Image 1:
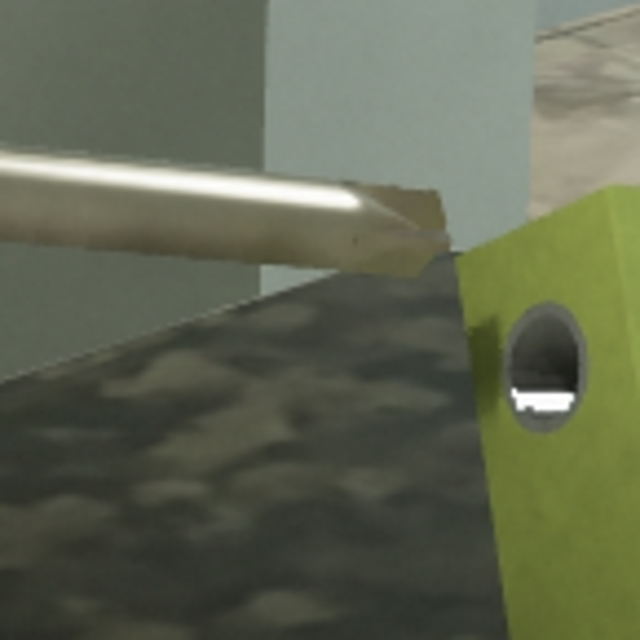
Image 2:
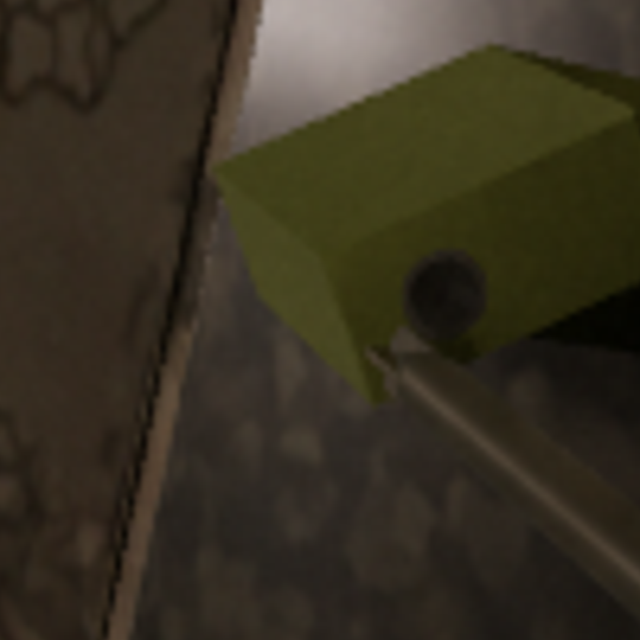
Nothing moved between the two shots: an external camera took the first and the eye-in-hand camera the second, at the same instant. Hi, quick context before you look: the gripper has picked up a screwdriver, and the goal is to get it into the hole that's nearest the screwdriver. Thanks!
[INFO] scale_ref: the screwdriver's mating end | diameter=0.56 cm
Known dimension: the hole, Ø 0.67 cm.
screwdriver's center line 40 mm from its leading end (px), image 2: [577, 509]
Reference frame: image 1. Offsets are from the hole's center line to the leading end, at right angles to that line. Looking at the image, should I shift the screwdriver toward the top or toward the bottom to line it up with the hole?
Shift it toward the bottom of the image.
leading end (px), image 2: [391, 353]
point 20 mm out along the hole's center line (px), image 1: [299, 349]
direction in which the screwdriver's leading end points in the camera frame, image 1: [0.74, 0.15, 0.66]
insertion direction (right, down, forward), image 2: [-0.26, -0.04, 0.96]
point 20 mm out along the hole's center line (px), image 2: [529, 358]
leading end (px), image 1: [440, 234]
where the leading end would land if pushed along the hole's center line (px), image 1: [528, 243]
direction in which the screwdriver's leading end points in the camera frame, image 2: [-0.26, -0.03, 0.96]
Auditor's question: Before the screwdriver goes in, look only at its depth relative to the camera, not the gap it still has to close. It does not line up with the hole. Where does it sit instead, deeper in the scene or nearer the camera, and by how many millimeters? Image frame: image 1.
Deeper in the scene, 3 mm
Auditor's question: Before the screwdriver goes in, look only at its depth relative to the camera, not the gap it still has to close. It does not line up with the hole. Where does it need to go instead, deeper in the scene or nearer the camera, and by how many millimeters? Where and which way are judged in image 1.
Nearer the camera, 3 mm
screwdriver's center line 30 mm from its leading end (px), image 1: [52, 197]
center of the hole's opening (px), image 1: [544, 367]
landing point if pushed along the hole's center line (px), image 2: [363, 328]
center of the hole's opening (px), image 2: [444, 294]
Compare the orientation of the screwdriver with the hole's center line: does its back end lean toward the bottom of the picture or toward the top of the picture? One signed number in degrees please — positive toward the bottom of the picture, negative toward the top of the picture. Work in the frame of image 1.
0
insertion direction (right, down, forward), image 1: [0.75, 0.15, 0.65]
